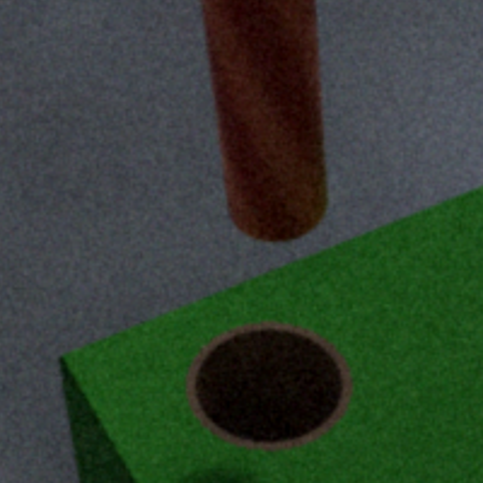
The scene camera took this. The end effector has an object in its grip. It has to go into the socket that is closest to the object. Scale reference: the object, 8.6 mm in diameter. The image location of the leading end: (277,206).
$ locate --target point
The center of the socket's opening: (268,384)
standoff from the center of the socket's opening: 21.5 mm
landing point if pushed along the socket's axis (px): (281,357)
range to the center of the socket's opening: 17.8 cm

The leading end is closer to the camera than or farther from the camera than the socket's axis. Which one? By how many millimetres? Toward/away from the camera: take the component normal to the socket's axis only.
farther, 3.3 mm
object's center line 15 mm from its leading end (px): (266,93)

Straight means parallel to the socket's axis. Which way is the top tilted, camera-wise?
Toward the camera.

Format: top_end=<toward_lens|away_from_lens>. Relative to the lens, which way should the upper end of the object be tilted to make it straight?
top_end=away_from_lens

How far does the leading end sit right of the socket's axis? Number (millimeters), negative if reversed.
1.3

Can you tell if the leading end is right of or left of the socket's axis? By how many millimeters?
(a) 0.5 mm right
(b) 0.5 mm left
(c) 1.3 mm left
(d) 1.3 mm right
d
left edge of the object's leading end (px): (228,209)
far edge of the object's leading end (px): (276,168)
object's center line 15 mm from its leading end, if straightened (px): (275,81)
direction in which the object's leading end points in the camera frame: [0.25, 0.57, 0.78]

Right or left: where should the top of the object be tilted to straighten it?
right

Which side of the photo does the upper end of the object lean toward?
The left.
